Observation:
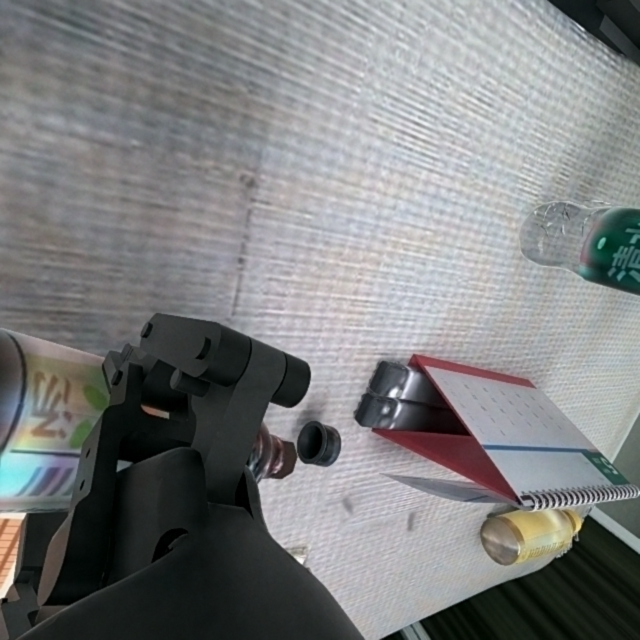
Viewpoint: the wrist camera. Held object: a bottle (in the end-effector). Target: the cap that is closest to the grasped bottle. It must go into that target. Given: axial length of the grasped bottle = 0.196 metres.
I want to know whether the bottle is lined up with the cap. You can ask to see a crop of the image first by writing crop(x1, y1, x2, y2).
crop(230, 390, 370, 530)
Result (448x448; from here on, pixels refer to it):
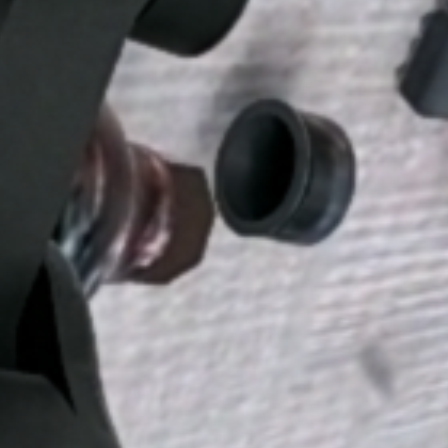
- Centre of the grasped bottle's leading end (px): (168, 218)
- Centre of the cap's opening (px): (258, 166)
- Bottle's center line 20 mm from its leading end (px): (98, 208)
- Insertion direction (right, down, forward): [0.71, 0.38, 0.59]
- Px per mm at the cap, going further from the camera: 2.9
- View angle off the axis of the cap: 48 degrees
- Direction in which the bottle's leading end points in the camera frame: [0.60, 0.35, 0.72]
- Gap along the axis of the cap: 32.2 mm
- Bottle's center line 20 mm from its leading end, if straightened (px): (89, 200)
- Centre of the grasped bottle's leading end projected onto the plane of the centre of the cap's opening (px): (282, 243)

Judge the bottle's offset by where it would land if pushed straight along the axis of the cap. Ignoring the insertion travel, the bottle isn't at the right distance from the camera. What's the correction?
Move it farther from the camera.

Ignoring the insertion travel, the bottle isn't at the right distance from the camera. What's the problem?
It's too close to the camera.

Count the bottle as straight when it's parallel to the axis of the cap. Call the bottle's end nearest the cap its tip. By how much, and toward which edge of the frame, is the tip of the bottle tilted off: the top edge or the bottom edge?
3° toward the top edge

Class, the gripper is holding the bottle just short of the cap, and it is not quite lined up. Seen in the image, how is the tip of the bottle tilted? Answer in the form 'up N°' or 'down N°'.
up 3°

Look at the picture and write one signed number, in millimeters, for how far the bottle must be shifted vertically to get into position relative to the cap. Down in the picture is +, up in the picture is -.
-14.6 mm

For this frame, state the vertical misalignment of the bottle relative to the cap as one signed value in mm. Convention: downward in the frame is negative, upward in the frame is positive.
-14.6 mm

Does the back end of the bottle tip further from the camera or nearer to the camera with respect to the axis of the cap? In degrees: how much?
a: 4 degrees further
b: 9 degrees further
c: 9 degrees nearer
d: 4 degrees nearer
c

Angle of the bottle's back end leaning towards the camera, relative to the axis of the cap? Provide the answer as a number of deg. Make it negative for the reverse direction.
9
